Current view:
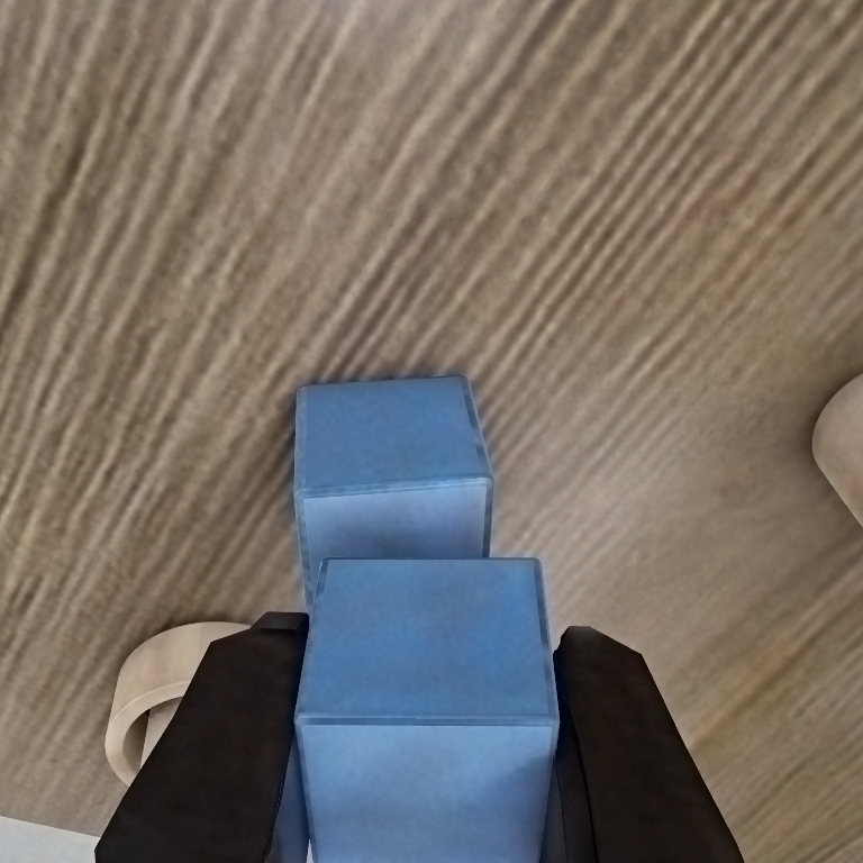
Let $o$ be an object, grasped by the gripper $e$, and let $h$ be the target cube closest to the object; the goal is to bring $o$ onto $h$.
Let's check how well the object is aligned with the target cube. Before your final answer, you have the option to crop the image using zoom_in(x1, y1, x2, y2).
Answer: zoom_in(300, 360, 760, 820)
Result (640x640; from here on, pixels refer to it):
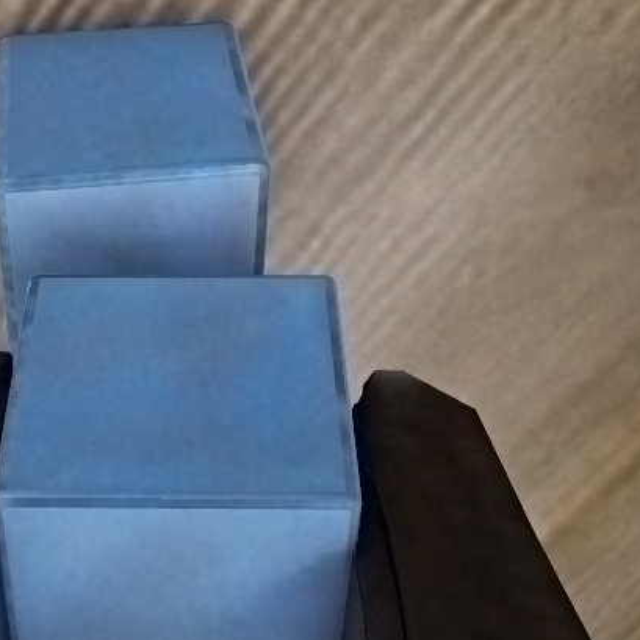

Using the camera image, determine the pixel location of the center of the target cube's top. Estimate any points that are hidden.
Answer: (135, 283)

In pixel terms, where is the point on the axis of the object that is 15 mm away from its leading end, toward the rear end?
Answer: (179, 500)

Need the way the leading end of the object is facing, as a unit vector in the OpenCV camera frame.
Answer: [0.02, -0.57, 0.82]

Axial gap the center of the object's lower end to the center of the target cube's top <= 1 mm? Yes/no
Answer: no

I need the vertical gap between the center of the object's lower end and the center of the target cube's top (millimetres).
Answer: 13 mm

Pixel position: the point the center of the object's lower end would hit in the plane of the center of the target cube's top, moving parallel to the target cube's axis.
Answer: (171, 293)

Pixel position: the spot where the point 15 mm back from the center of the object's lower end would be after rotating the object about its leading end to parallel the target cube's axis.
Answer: (199, 501)

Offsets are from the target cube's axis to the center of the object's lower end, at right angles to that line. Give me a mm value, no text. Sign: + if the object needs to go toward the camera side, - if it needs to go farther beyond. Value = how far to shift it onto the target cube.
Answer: 2

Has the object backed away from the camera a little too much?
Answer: Yes

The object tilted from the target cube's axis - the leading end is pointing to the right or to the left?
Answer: right

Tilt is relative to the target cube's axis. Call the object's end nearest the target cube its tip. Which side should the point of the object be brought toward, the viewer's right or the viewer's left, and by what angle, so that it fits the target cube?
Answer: The viewer's left, 6.8°

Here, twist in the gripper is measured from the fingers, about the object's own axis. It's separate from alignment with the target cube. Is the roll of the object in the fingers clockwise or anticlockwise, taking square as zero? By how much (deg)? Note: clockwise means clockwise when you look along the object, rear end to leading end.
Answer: anticlockwise, 0.7°

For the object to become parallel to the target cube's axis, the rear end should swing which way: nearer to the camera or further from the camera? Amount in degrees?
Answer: further, 1.1°

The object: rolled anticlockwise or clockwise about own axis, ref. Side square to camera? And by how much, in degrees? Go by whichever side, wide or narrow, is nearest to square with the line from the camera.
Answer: anticlockwise, 1.2°

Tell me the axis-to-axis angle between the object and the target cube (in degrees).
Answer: 6.9°
